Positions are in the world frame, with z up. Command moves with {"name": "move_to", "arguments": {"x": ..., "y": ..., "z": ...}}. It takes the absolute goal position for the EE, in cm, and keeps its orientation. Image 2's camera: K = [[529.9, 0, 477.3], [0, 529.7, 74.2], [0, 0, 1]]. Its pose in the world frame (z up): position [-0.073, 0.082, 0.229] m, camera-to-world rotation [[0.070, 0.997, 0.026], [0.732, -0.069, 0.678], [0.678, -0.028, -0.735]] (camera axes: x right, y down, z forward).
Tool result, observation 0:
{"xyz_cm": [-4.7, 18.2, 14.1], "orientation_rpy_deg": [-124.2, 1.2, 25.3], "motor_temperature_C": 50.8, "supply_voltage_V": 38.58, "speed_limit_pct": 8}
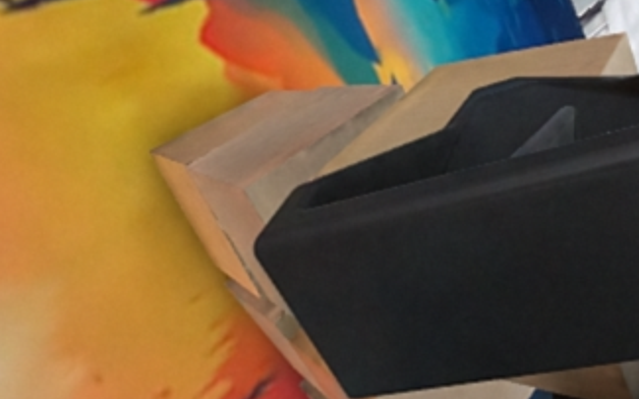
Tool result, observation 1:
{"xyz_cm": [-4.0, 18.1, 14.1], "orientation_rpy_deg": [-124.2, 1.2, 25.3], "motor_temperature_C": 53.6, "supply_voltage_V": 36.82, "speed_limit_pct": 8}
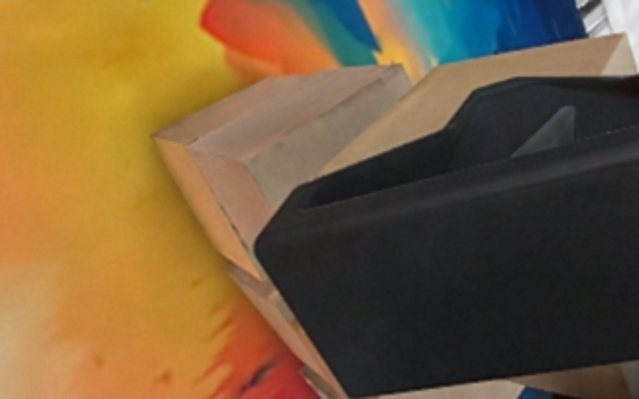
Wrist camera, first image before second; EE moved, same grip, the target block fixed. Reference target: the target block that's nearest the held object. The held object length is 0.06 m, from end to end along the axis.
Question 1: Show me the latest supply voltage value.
36.82 V

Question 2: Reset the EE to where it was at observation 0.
{"name": "move_to", "arguments": {"x": -4.7, "y": 18.2, "z": 14.1}}
